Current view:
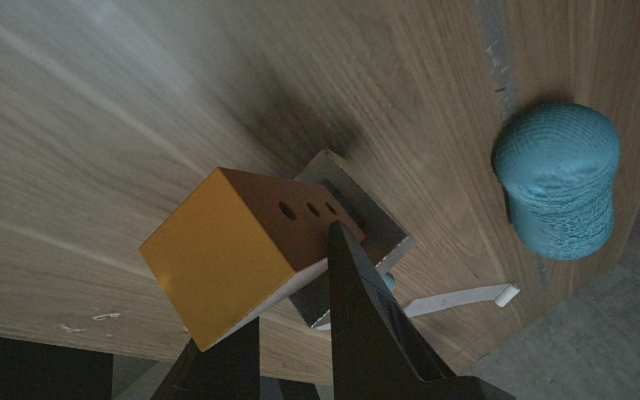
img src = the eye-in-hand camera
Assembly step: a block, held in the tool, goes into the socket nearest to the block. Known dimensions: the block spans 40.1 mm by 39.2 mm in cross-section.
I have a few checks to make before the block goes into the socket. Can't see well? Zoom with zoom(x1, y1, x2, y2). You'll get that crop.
zoom(190, 90, 490, 390)
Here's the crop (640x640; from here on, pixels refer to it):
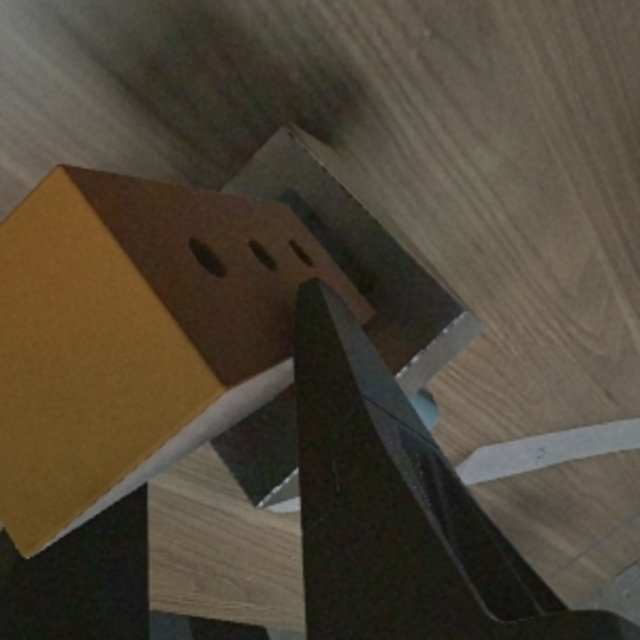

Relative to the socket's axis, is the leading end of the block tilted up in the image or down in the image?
Up

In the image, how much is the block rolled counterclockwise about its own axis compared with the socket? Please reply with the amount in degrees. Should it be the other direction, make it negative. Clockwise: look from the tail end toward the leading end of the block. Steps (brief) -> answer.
Across its leading end, its midline runs from (235, 249) to (321, 358)
Matched to the socket, that would run from (231, 253) to (326, 354)
So it's rolled about 5° clockwise
Answer: -5

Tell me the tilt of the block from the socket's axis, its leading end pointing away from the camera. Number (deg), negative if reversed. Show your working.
Leading end at (277, 302)
50 mm back along its center line: (202, 321)
If it were straight, that would be at (188, 272)
The difference has a component of 28.7 px closer to the camera
At about 4.04 px/mm, that's 28.7 / 4.04 = 7.1 mm
Its tail end leans asin(7.1 / 50) = 8° that way, so its leading end points farther from the camera
Answer: 8

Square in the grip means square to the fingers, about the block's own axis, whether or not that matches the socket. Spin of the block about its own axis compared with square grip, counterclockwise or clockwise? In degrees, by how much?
Counterclockwise, 15°

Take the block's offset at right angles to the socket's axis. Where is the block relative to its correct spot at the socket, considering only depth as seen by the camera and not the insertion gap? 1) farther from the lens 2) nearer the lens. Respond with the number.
2

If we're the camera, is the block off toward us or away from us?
toward us
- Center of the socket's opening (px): (283, 281)
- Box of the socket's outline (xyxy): [196, 186, 380, 382]
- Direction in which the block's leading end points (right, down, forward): [0.32, 0.01, 0.95]
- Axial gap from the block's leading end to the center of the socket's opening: 6.6 mm
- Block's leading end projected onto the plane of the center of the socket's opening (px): (286, 305)
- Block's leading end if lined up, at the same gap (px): (274, 277)
